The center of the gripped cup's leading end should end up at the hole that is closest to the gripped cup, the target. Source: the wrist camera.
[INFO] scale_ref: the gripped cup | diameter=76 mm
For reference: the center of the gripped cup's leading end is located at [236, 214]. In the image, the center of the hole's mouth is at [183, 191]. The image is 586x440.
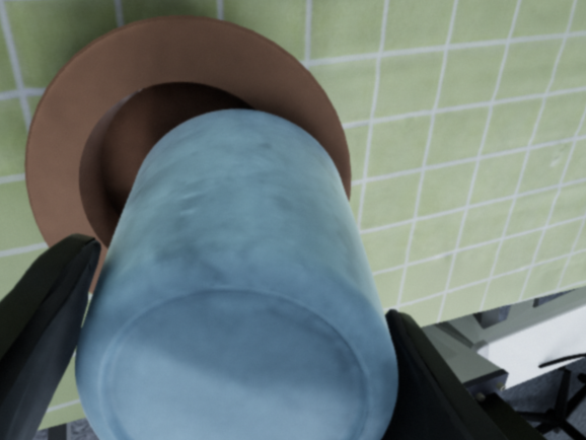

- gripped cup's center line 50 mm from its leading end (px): [234, 293]
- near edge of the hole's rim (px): [202, 83]
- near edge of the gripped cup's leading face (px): [260, 109]
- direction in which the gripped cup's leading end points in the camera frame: [0.07, -0.32, 0.95]
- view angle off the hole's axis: 21 deg
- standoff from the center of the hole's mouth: 2.8 mm
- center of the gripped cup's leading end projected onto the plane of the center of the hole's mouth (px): [236, 211]
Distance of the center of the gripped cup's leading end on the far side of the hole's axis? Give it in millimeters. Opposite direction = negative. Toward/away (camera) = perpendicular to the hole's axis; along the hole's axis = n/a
3.7
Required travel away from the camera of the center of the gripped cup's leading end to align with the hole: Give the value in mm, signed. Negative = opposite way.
-3.7
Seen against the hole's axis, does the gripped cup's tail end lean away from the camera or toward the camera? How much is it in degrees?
0 deg
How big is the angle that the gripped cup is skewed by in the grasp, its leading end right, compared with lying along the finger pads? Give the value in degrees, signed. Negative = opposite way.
3
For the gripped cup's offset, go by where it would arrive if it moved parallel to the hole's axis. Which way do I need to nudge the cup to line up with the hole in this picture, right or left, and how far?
Left, 20.3 mm
